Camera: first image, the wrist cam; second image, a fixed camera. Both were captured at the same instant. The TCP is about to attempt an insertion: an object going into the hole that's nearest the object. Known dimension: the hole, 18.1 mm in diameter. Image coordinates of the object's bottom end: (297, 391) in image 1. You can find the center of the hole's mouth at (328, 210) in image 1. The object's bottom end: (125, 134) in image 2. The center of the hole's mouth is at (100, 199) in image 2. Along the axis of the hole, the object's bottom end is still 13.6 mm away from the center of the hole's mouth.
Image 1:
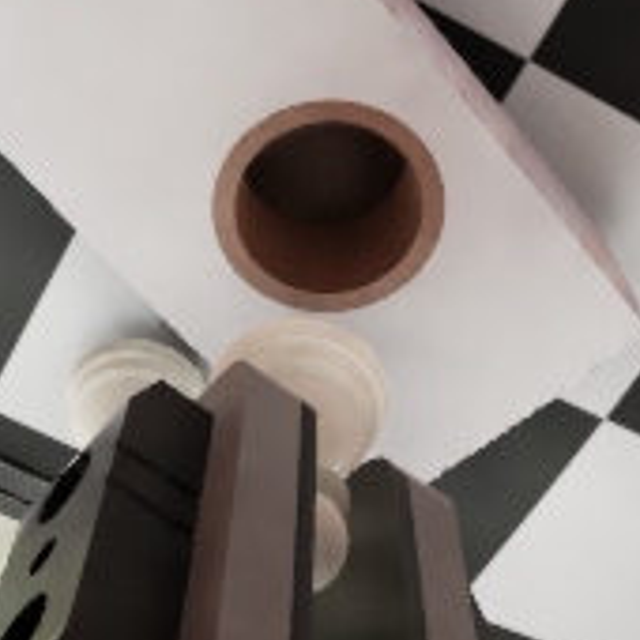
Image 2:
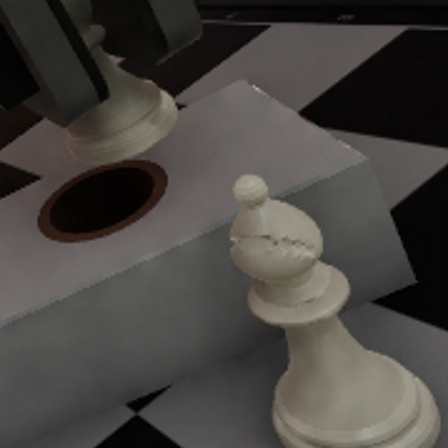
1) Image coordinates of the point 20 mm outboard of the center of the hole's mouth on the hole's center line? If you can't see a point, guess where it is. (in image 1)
(337, 312)
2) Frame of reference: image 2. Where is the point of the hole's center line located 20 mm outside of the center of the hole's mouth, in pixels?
(48, 101)
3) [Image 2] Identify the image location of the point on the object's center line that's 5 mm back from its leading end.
(111, 108)
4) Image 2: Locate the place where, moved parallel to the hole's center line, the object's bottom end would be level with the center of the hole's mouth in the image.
(160, 206)
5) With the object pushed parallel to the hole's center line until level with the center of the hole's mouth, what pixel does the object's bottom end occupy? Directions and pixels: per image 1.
(295, 317)
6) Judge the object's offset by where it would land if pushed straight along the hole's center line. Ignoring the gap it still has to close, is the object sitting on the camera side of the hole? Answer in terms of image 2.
Yes
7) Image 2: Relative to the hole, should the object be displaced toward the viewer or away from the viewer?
Away from the viewer
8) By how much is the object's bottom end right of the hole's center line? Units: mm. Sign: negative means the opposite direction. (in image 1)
-3.8
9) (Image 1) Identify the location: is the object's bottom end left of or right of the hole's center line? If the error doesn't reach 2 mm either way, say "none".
Left
